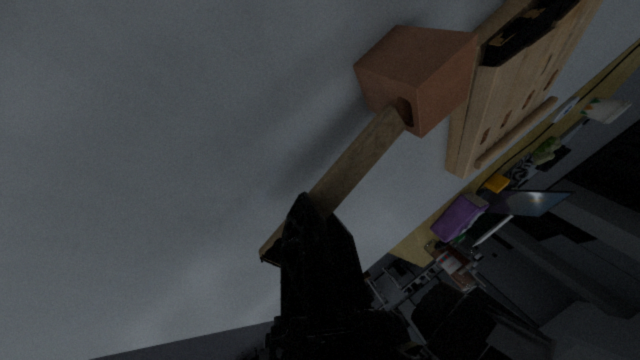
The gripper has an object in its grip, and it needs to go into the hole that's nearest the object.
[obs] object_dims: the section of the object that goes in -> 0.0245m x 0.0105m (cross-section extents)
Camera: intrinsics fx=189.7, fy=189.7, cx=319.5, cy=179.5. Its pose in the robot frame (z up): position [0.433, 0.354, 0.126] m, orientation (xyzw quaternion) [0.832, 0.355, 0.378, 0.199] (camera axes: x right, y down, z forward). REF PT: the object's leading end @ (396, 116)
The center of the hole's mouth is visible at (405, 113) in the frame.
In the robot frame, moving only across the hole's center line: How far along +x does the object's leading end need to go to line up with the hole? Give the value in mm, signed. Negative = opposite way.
-7

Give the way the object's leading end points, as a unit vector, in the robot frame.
[-0.04, 0.99, -0.12]

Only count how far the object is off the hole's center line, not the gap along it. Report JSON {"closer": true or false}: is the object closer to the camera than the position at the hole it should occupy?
{"closer": false}

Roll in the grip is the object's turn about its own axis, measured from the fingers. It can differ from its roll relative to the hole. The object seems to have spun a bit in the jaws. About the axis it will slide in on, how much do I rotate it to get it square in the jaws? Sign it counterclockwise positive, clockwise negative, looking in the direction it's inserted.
-12°

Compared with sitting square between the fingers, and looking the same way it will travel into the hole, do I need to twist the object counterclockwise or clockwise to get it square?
clockwise
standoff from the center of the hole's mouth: 1 mm

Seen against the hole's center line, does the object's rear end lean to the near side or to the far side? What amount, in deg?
near side, 2°
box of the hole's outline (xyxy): [396, 96, 413, 127]
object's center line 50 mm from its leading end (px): (350, 168)

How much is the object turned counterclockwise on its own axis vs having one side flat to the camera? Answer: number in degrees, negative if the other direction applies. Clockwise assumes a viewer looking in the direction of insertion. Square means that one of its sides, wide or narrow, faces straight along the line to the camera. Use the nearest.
-35

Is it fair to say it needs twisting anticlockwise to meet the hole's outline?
No

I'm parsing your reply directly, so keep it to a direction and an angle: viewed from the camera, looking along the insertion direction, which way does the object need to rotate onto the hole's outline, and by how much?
clockwise 20°

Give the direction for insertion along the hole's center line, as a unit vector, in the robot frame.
[0.00, 1.00, 0.00]
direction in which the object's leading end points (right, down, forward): [0.66, -0.75, -0.02]

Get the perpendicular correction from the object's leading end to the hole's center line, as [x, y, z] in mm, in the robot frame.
[-6.8, 0.0, 8.7]
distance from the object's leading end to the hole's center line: 11 mm
